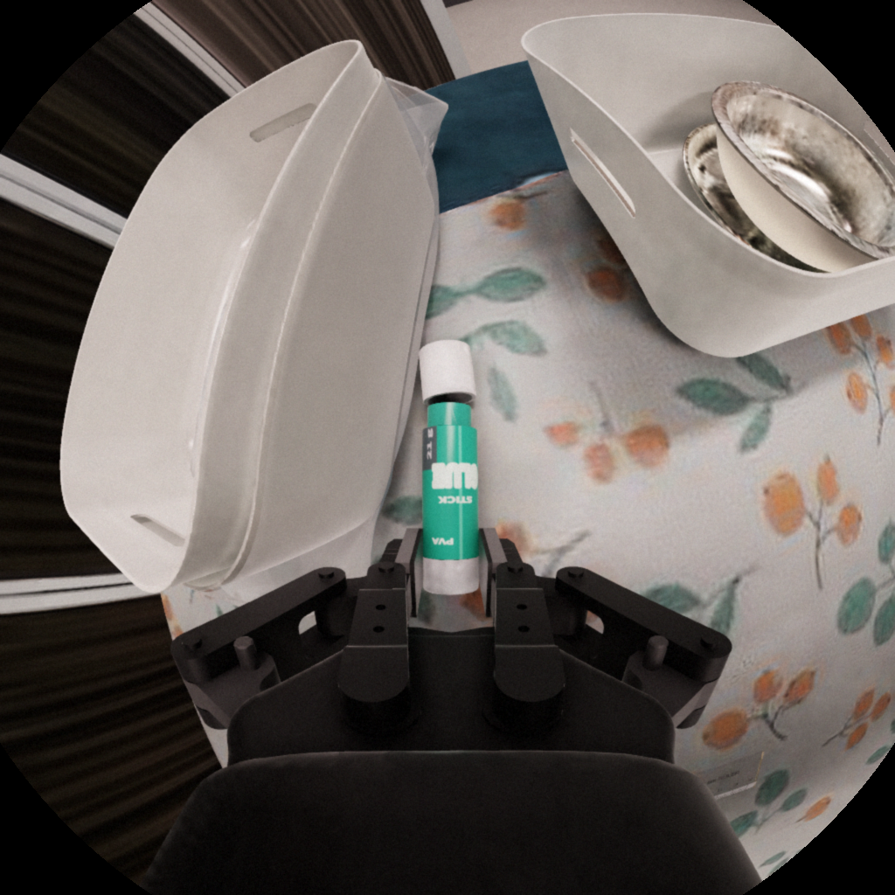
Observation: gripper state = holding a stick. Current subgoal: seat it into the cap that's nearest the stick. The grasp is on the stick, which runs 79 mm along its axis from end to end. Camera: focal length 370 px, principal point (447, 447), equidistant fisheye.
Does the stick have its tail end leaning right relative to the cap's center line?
no
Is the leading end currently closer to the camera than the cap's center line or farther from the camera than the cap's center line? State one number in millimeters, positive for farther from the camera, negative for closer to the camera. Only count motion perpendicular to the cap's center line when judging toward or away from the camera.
-2
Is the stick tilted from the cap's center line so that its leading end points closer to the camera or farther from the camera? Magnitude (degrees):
farther, 1°
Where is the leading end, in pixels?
(449, 407)
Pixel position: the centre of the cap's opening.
(449, 400)
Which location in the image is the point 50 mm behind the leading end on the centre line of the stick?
(450, 522)
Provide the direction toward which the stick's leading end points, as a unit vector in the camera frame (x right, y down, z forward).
[-0.01, -0.99, 0.15]
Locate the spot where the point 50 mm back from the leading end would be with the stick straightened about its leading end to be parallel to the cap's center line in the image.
(461, 521)
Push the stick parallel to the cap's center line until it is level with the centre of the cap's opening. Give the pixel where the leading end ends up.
(448, 399)
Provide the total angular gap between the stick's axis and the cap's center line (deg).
5°
